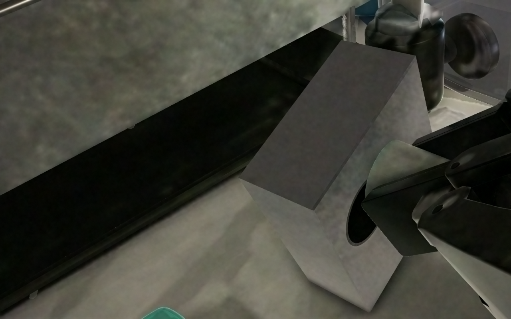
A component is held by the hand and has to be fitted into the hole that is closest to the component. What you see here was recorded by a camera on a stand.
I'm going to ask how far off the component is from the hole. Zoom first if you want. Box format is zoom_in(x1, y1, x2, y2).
zoom_in(231, 10, 511, 290)
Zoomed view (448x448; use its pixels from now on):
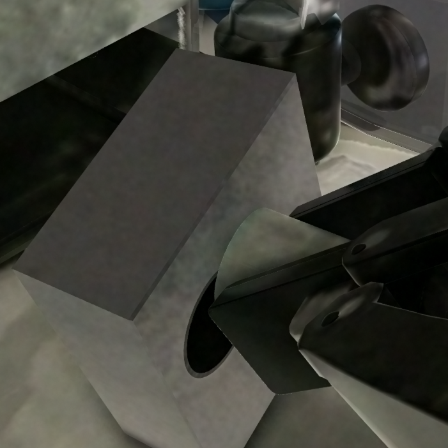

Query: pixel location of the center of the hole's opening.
(219, 319)

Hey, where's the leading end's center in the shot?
(244, 261)

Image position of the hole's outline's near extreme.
(194, 311)

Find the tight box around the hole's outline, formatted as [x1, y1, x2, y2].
[187, 265, 249, 373]

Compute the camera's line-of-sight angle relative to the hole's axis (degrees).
65°

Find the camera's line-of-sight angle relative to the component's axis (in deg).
69°

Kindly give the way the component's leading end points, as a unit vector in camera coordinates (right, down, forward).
[-0.76, -0.35, 0.54]

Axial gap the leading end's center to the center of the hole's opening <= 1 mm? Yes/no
no

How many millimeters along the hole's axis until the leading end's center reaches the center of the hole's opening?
5.2 mm

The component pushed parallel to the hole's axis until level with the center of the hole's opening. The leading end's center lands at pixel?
(221, 253)

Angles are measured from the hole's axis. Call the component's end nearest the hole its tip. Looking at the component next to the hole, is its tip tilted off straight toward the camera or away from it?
Its tip is tilted off toward the camera.

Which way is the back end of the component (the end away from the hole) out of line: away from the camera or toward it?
Away from the camera

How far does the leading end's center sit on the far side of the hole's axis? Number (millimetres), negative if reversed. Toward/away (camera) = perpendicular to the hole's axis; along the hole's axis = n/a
-10.4

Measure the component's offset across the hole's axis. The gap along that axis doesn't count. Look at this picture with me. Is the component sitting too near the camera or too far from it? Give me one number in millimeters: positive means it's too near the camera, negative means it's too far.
+10.4 mm
